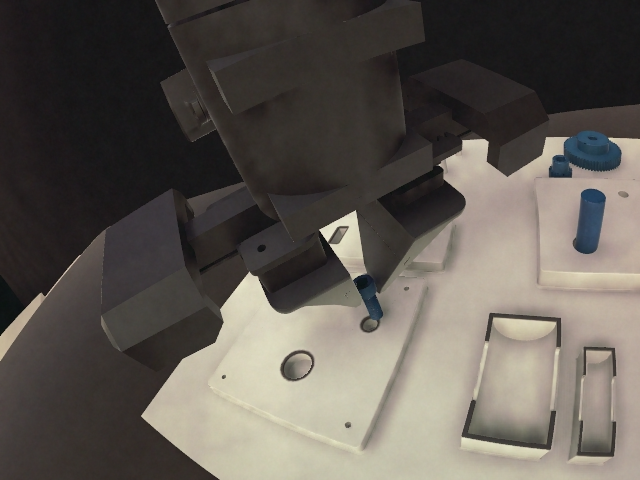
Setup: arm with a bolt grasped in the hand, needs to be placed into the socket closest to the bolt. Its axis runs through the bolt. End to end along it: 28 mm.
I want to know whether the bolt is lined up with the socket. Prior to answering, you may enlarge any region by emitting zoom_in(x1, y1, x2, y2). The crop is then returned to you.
zoom_in(330, 270, 430, 370)
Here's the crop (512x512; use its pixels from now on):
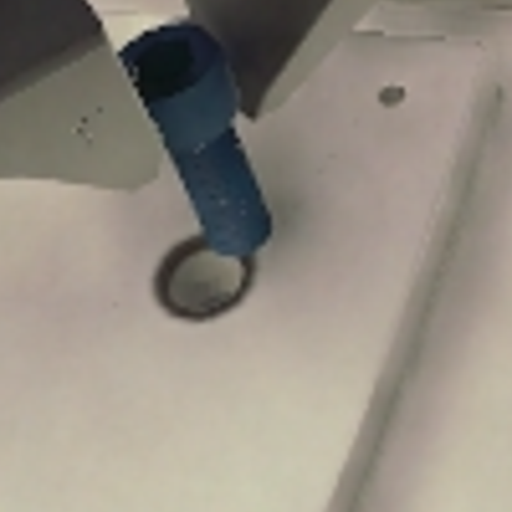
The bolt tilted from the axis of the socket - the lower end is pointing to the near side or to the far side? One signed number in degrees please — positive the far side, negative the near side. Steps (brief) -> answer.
Lower end at (240,232)
20 mm back along its center line: (187,112)
If it were straight, that would be at (197,119)
The difference has a component of 11.8 px to the far side
At about 6.53 px/mm, that's 11.8 / 6.53 = 1.8 mm
Its upper end leans asin(1.8 / 20) = 5° that way, so its lower end points to the near side
So: -5
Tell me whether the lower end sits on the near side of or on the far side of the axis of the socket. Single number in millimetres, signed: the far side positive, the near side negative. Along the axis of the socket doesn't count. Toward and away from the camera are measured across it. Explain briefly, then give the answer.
Lower end at (240,232), socket at (204,276)
Gap along the axis ≈ 1.2 mm
Pushed straight in, it lands at (242,238)
Its miss has a component of 20.6 px to the far side
Scale that way ≈ 6.56 px/mm
Offset = 20.6 / 6.56 = 3.1 mm
So: 3.1
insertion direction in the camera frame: [0.34, 0.76, 0.55]
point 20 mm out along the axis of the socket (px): (159,165)
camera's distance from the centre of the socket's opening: 19.7 cm
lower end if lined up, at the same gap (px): (202,270)
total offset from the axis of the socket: 6.4 mm
